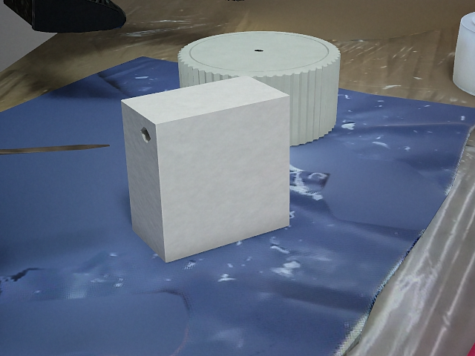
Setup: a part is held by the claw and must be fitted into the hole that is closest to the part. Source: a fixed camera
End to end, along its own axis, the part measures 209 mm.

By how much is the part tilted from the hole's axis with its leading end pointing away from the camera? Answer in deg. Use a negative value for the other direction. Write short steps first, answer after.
If it were straight, the part would be seen about 72° from end-on
It's seen about 72° from end-on
Its tail end leans 72 - 72 = 0°
=> 0

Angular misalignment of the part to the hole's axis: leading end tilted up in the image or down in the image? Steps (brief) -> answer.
Leading end at x=109, y=145
30 mm back along its center line: x=23, y=150
If it were straight, that would be at x=26, y=163
The difference has a component of 13.2 px up in the image
At about 2.97 px/mm, that's 13.2 / 2.97 = 4.4 mm
Its tail end leans asin(4.4 / 30) = 8° that way, so its leading end points down in the image
=> down

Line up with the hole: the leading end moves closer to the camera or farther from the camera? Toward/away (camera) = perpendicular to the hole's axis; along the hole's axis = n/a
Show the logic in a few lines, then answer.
Leading end at x=109, y=145, hole at x=145, y=134
Gap along the axis ≈ 17.0 mm
Pushed straight in, it lands at x=153, y=135
Its miss has a component of 7.2 px closer to the camera
Scale that way ≈ 0.99 px/mm
Offset = 7.2 / 0.99 = 7.3 mm
=> farther

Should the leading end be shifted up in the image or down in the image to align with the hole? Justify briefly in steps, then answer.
Leading end at x=109, y=145, hole at x=145, y=134
Gap along the axis ≈ 17.0 mm
Pushed straight in, it lands at x=153, y=135
Its miss has a component of 2.4 px down in the image
Scale that way ≈ 2.72 px/mm
Offset = 2.4 / 2.72 = 0.9 mm
=> up

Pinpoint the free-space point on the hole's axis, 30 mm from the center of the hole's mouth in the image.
x=68, y=151

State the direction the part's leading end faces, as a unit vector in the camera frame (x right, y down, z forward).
[0.89, -0.08, 0.45]

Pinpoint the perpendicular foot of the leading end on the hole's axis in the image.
x=102, y=144
